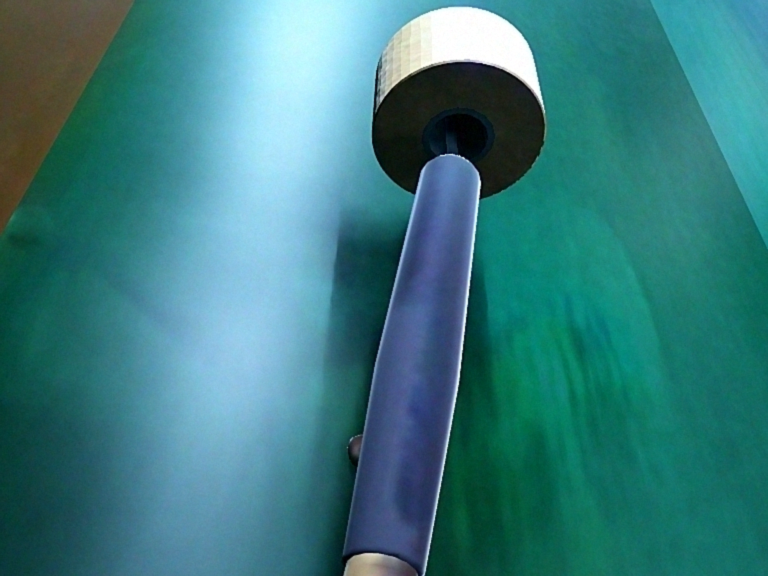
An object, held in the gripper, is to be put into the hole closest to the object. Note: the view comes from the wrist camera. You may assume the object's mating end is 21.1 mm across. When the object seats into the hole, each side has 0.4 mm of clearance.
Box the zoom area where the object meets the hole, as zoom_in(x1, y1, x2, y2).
zoom_in(250, 40, 600, 390)
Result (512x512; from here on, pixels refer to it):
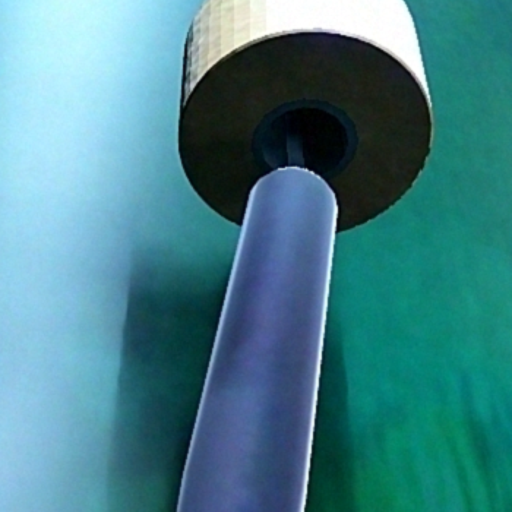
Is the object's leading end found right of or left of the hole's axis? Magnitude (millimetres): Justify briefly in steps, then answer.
Leading end at (293, 199), hole at (304, 144)
Gap along the axis ≈ 21.6 mm
Pushed straight in, it lands at (290, 144)
Its miss has a component of 13.7 px left
Scale that way ≈ 3.93 px/mm
Offset = 13.7 / 3.93 = 3.5 mm
Answer: left, 3.5 mm
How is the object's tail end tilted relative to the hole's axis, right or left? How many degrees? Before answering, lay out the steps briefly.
Leading end at (293, 199)
50 mm back along its center line: (271, 327)
If it were straight, that would be at (301, 353)
The difference has a component of 28.1 px left
At about 4.86 px/mm, that's 28.1 / 4.86 = 5.8 mm
Its tail end leans asin(5.8 / 50) = 7° that way, so its leading end points right
Answer: left, 7 degrees
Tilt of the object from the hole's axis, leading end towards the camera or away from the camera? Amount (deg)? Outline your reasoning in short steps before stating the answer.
Leading end at (293, 199)
50 mm back along its center line: (271, 327)
If it were straight, that would be at (301, 353)
The difference has a component of 25.0 px towards the camera
At about 3.26 px/mm, that's 25.0 / 3.26 = 7.7 mm
Its tail end leans asin(7.7 / 50) = 9° that way, so its leading end points away from the camera
Answer: away, 9 degrees
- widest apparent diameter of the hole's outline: 87 px
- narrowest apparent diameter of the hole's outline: 70 px
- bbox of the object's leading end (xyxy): [255, 164, 332, 231]
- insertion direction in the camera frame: [0.03, -0.75, 0.66]
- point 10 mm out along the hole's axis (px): (306, 168)
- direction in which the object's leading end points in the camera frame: [0.16, -0.65, 0.75]
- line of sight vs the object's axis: 32 degrees
